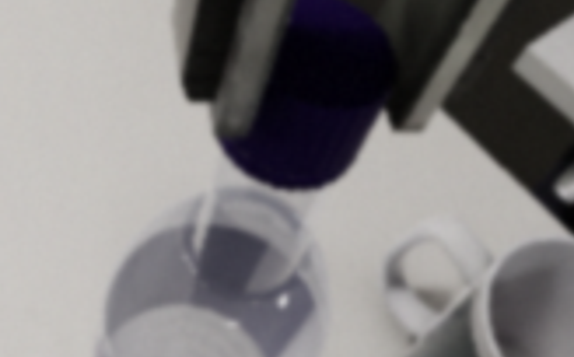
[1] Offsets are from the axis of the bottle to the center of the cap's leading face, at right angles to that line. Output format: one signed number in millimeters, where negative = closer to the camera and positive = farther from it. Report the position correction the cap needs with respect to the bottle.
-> -6
